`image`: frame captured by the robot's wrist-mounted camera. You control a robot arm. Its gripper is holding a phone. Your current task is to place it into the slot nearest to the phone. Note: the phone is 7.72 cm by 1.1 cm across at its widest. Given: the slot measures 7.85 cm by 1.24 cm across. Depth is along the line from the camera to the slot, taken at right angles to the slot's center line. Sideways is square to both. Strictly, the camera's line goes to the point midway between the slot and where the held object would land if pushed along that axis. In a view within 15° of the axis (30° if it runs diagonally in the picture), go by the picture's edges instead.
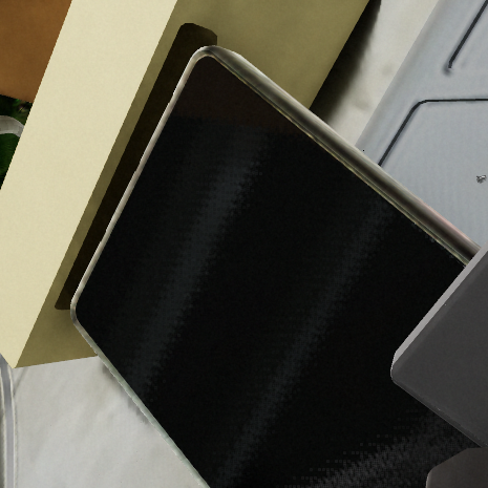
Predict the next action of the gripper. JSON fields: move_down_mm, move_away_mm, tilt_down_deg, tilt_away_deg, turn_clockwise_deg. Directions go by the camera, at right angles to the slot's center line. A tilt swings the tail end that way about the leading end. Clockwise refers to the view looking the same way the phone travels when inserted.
{"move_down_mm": 0.2, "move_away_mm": 0.1, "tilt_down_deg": -1, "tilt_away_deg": 0, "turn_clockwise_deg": -1}
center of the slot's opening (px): [131, 181]
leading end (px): [139, 188]
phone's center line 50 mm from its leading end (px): [274, 326]
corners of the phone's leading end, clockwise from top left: [194, 41], [226, 53], [96, 305], [63, 307]
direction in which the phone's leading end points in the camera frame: [-0.64, -0.64, 0.43]
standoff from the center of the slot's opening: 3 mm
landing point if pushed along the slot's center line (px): [132, 180]
